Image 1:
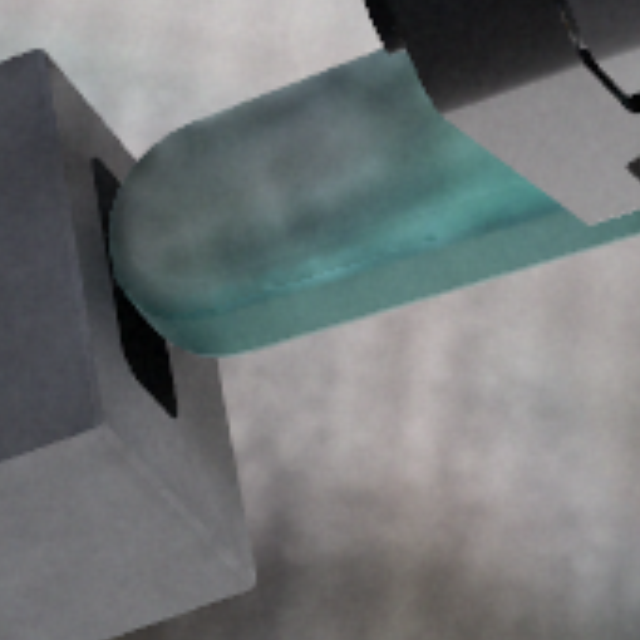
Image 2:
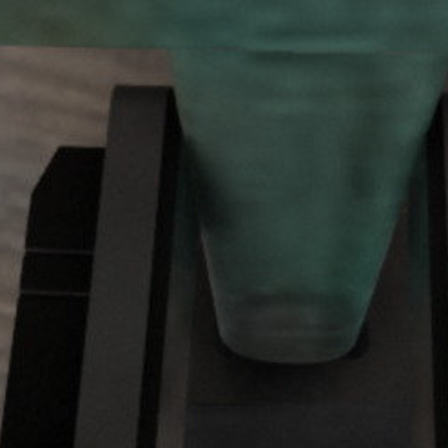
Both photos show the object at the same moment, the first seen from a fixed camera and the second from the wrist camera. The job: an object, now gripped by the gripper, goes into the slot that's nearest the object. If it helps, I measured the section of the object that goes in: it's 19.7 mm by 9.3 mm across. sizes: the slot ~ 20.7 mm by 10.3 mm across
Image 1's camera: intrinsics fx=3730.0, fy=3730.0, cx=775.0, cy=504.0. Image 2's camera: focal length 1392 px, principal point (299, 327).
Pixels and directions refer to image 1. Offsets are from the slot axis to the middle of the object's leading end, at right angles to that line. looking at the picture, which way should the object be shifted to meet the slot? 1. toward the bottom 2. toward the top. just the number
1
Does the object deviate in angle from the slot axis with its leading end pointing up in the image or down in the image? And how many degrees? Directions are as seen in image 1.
Up, 1 degree
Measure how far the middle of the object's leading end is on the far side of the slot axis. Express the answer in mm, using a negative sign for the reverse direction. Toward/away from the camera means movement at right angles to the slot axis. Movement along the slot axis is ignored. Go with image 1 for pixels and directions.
-1.2
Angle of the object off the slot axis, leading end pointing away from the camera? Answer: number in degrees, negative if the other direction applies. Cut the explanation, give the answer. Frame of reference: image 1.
0
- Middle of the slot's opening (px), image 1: (134, 286)
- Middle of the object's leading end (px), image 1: (126, 273)
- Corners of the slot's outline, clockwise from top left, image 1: (88, 145), (144, 211), (181, 428), (124, 367)
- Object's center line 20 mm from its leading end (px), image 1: (367, 188)
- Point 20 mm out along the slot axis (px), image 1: (374, 199)
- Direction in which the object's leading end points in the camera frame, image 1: [-0.94, 0.31, 0.14]
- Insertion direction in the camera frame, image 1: [-0.94, 0.32, 0.14]
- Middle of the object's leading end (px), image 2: (289, 334)
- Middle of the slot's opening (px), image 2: (291, 322)
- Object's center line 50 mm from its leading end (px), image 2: (300, 166)
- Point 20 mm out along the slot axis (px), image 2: (293, 266)
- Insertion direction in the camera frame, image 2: [-0.01, 0.34, 0.94]
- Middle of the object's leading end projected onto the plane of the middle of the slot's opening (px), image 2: (289, 334)
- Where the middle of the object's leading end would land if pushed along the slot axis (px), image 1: (125, 273)
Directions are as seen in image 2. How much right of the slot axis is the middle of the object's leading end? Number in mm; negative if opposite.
-0.2
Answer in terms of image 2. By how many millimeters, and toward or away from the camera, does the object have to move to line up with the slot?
1.7 mm away from the camera.
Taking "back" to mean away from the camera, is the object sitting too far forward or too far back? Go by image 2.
too far forward
